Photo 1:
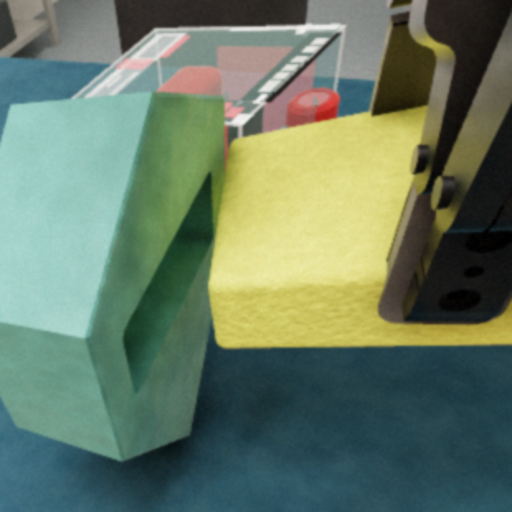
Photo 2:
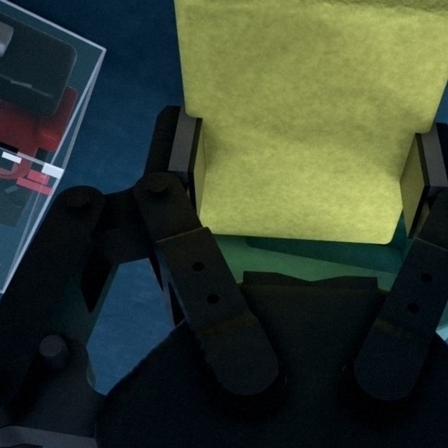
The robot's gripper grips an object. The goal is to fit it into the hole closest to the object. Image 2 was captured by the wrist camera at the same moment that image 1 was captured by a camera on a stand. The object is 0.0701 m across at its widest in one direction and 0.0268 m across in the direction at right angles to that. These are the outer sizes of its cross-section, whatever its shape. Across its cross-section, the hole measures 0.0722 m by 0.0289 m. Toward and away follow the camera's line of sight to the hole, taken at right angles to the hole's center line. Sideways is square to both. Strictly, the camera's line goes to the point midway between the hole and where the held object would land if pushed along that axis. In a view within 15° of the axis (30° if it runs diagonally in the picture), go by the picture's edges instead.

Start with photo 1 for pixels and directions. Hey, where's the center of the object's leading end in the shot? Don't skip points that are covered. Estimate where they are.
[222, 238]
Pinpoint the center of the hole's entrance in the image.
[174, 280]
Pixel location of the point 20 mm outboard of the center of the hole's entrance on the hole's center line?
[245, 288]
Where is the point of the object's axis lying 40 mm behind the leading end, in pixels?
[384, 220]
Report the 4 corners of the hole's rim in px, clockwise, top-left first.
[211, 167], [213, 239], [135, 398], [121, 334]
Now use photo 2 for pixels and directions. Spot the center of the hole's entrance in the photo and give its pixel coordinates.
[337, 233]
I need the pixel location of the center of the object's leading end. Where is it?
[296, 212]
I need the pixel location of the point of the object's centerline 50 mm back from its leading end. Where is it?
[307, 115]
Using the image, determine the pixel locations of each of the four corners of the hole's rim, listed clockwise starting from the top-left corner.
[249, 187], [418, 222], [426, 279], [244, 246]
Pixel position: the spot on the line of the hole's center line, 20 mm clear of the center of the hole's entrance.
[355, 200]
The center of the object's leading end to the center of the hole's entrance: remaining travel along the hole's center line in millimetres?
8 mm
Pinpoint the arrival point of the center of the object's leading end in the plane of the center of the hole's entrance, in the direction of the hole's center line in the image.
[290, 225]
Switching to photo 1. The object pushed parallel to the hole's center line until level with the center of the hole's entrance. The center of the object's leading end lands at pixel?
[195, 237]
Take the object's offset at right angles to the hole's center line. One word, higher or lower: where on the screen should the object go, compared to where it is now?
lower
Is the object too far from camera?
Yes
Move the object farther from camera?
No
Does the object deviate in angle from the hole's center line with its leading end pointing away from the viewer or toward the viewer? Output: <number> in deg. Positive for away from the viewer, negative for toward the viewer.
-6
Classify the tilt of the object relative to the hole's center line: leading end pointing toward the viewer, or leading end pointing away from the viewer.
toward
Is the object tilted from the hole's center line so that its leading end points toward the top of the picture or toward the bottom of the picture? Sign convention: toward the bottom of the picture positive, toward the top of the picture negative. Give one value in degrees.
11
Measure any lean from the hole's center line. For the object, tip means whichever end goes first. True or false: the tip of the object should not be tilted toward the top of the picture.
False
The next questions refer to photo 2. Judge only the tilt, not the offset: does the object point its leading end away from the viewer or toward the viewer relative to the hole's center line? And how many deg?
away, 8°
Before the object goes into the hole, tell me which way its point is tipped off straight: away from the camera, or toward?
Away
